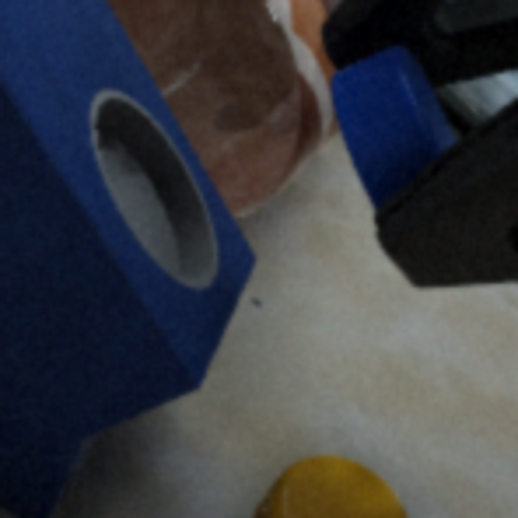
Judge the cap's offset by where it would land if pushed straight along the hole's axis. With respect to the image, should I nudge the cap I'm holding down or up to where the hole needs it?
up
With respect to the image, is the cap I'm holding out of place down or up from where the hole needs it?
down
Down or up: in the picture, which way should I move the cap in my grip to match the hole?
up
